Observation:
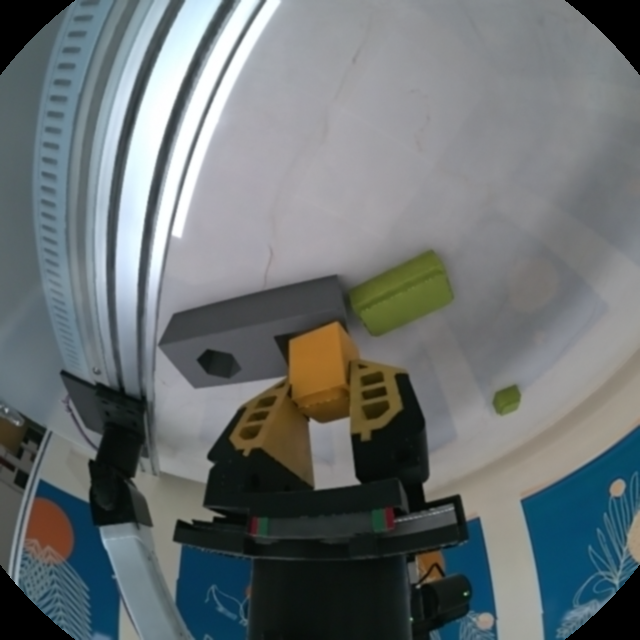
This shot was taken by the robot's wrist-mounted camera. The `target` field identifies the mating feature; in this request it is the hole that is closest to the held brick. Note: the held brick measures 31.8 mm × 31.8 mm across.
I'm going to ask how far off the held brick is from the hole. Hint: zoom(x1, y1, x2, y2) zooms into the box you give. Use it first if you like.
zoom(240, 270, 410, 440)
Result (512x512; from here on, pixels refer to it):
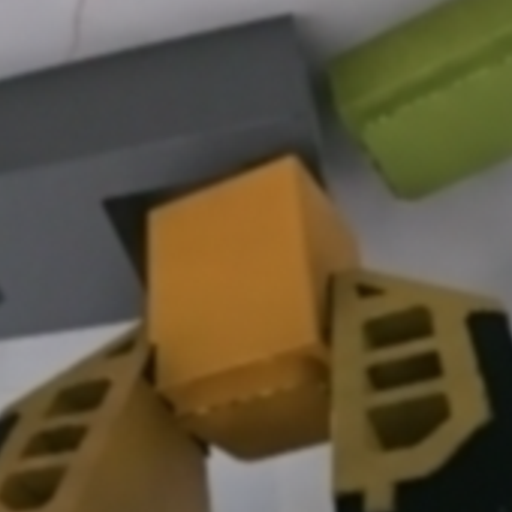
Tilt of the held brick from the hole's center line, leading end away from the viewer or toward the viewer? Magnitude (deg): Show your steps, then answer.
Leading end at [256, 226]
30 mm back along its center line: [269, 359]
If it were straight, that would be at [264, 349]
The difference has a component of 10.8 px away from the viewer
At about 3.16 px/mm, that's 10.8 / 3.16 = 3.4 mm
Its tail end leans asin(3.4 / 30) = 7° that way, so its leading end points toward the viewer
So: Toward, 7 degrees
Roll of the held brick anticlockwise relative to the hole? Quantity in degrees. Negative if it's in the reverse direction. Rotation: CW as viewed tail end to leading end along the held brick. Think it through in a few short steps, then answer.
Across its leading end, its midline runs from [188, 251] to [328, 199]
Matched to the hole, that would run from [180, 240] to [334, 211]
So it's rolled about 15° anticlockwise
So: 15
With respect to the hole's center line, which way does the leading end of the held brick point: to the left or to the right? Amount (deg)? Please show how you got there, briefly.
Leading end at [256, 226]
30 mm back along its center line: [269, 359]
If it were straight, that would be at [264, 349]
The difference has a component of 5.0 px to the right
At about 5.62 px/mm, that's 5.0 / 5.62 = 0.9 mm
Its tail end leans asin(0.9 / 30) = 2° that way, so its leading end points to the left
So: Left, 2 degrees
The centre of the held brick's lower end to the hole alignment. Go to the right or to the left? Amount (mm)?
Left, 11.4 mm
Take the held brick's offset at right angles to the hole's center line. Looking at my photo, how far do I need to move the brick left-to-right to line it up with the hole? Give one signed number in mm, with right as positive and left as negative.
-11.4 mm
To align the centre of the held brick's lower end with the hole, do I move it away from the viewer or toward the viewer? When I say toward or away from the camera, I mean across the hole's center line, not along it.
Away
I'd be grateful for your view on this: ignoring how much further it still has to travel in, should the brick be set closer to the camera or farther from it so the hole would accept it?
farther
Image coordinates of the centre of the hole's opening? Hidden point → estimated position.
[201, 239]
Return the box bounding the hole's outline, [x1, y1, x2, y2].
[98, 167, 295, 300]
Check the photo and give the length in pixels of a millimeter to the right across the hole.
4.7
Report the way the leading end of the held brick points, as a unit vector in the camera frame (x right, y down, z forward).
[-0.07, -0.74, 0.67]
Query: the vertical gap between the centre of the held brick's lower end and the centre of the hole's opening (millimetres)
4.4 mm
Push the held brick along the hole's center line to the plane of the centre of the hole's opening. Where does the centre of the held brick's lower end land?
[255, 210]
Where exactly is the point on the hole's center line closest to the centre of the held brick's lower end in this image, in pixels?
[201, 255]
